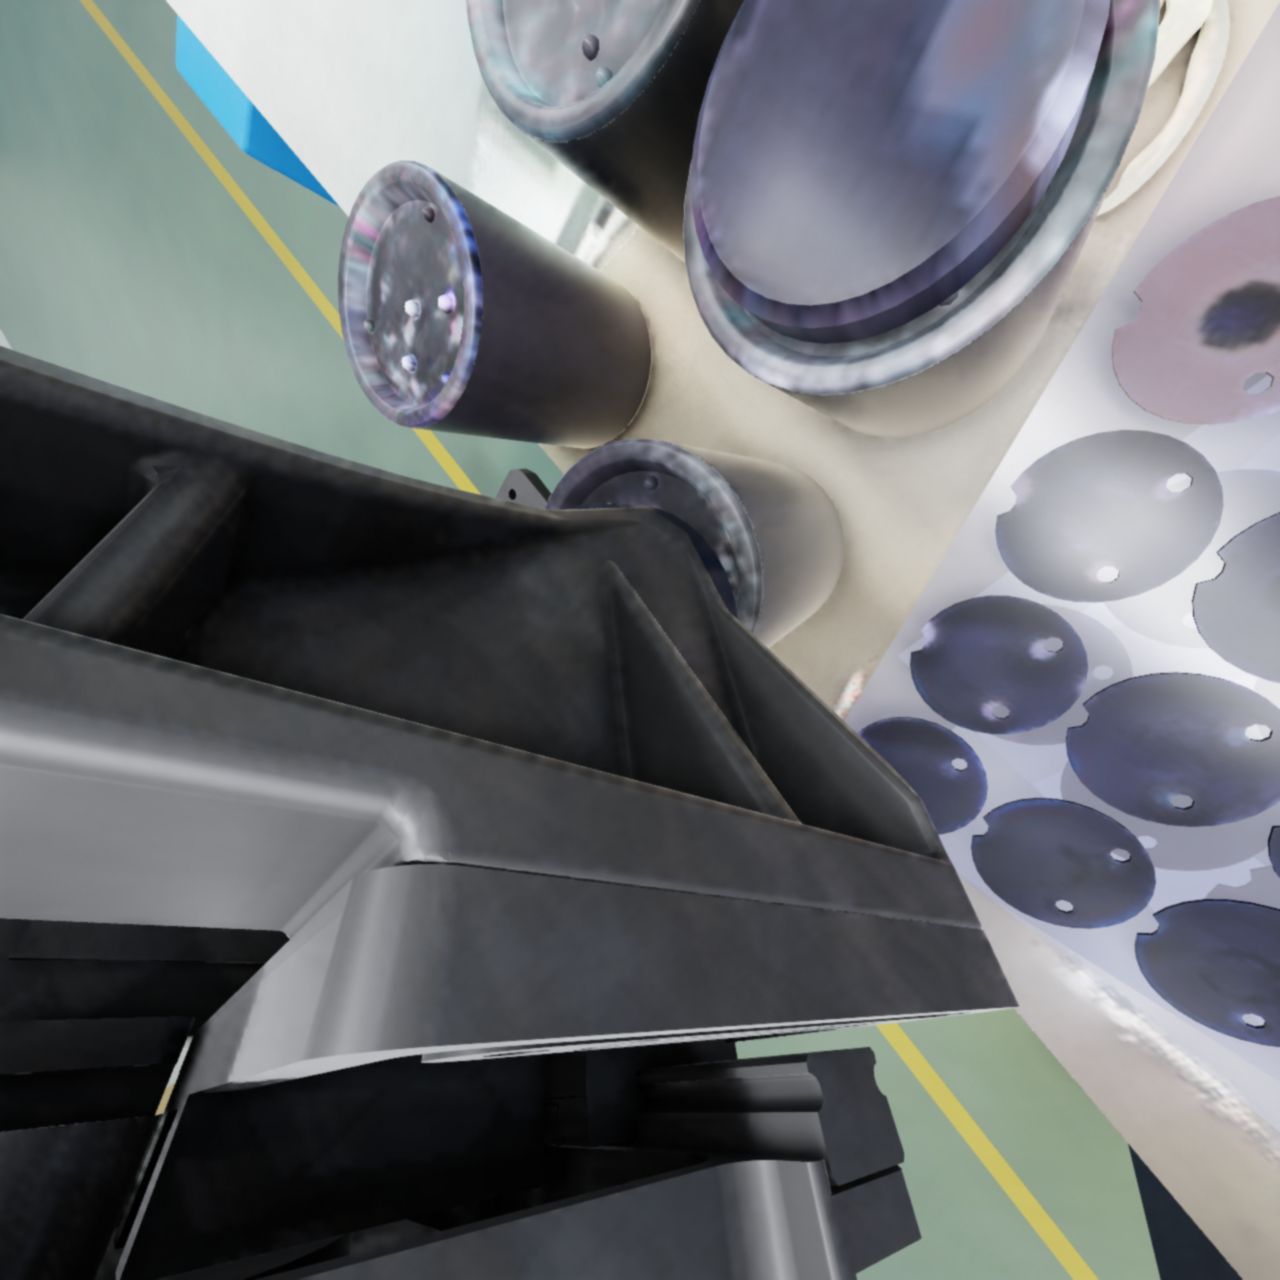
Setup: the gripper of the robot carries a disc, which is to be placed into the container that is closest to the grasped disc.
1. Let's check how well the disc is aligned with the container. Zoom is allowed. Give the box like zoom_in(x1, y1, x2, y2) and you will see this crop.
zoom_in(370, 350, 900, 880)
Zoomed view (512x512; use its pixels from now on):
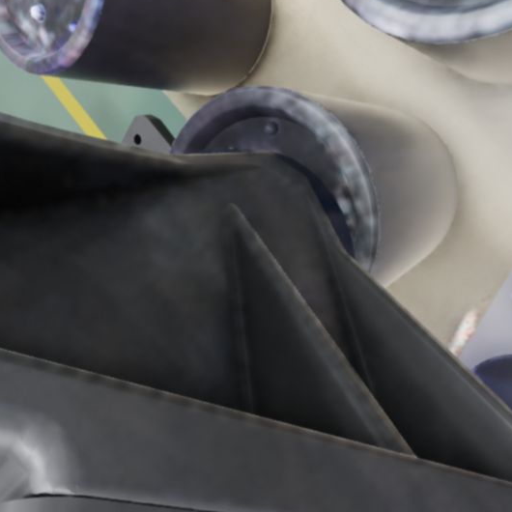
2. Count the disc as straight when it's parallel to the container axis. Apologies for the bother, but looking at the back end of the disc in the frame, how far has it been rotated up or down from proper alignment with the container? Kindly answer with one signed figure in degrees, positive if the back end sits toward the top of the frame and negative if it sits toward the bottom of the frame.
+3°
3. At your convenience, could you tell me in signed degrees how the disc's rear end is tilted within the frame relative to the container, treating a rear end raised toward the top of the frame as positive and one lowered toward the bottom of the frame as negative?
+3°
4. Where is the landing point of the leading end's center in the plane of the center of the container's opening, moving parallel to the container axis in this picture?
[265, 257]
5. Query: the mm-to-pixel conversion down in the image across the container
3.6
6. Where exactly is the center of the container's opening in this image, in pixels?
[250, 224]
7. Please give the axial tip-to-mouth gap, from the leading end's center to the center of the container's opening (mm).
5.7 mm
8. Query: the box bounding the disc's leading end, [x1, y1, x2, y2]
[175, 149, 354, 365]
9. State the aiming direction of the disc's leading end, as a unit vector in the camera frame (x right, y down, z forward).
[0.57, -0.19, 0.80]
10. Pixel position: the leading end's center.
[254, 262]
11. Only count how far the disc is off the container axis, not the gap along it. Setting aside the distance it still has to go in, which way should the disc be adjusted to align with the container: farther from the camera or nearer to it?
Farther
